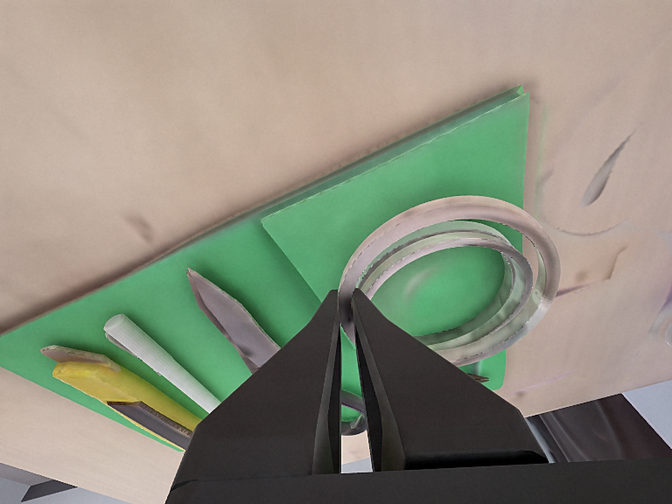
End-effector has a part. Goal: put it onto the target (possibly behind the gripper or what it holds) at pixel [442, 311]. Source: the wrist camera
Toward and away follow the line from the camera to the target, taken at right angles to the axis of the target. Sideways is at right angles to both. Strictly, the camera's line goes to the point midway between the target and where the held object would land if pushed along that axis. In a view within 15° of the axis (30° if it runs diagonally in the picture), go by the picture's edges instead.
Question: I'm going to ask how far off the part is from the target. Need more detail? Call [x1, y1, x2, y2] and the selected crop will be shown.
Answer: [270, 0, 670, 400]
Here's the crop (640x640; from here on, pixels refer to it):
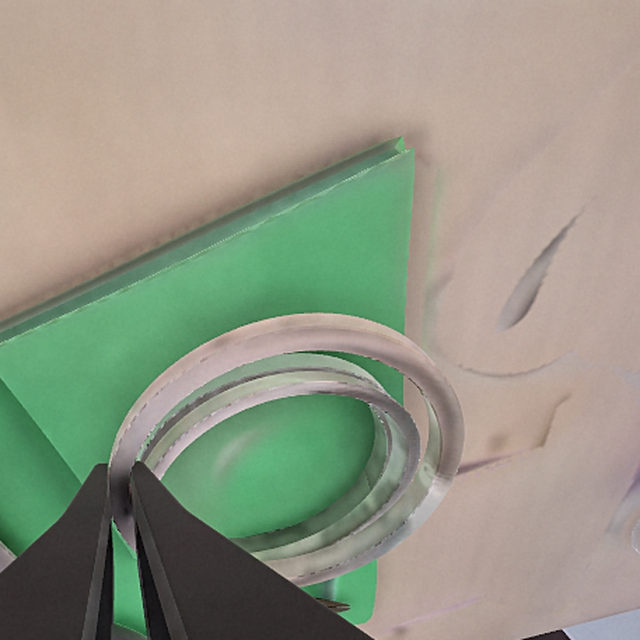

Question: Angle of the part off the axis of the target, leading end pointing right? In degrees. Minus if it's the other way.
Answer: 1

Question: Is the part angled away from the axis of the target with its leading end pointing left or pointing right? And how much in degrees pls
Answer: Right, 1°

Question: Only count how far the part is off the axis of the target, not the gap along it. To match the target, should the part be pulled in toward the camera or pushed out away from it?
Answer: Pushed out

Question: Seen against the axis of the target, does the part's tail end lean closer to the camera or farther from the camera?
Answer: Closer
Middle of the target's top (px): [275, 498]
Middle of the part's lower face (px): [276, 471]
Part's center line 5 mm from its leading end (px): [283, 484]
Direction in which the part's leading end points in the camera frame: [-0.04, -0.55, 0.83]
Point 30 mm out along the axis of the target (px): [321, 587]
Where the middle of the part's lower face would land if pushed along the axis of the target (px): [263, 446]
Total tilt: 4°
